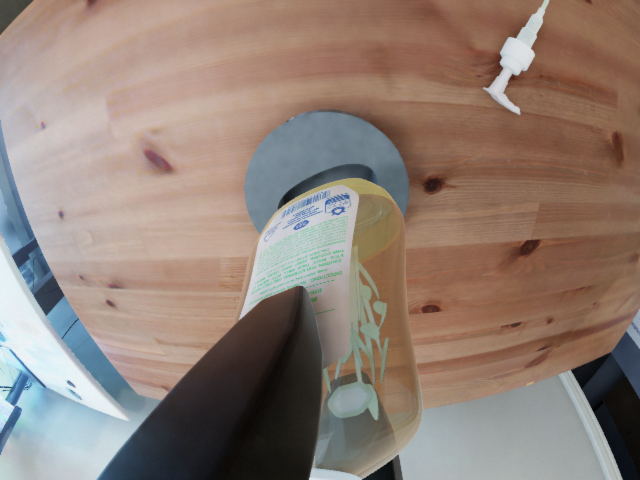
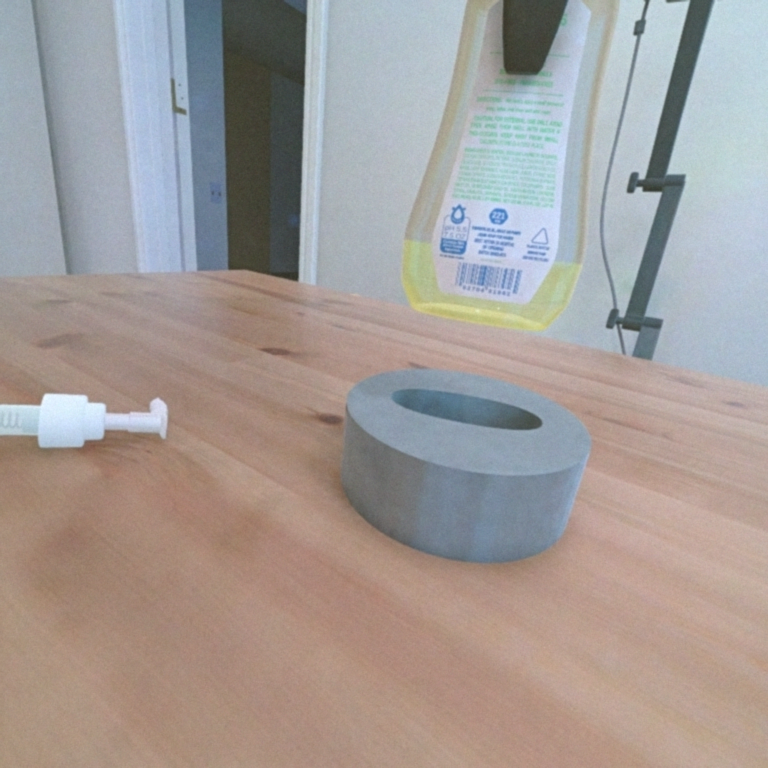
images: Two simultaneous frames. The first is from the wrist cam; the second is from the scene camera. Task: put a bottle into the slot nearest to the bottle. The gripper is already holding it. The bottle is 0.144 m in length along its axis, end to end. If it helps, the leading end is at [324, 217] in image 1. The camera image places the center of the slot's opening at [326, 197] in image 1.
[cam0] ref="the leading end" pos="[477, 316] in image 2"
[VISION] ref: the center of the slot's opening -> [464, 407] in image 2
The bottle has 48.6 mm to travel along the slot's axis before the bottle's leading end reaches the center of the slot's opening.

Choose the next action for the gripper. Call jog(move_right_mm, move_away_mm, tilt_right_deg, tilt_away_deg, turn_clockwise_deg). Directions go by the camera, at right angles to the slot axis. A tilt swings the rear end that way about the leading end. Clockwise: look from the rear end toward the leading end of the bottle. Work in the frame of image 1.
jog(0.7, 6.6, 1, -1, 0)
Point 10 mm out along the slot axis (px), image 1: [326, 202]
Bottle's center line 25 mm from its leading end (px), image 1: [323, 239]
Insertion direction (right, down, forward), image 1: [0.03, -0.49, 0.87]
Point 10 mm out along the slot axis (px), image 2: [468, 389]
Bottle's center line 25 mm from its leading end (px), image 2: [488, 260]
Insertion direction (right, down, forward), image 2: [-0.11, 0.93, 0.35]
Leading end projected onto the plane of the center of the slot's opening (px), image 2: [459, 411]
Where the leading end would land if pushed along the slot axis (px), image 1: [325, 188]

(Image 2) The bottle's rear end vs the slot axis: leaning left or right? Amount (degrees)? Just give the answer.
1° right

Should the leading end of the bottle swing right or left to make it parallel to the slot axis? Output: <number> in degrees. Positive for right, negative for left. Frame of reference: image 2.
1
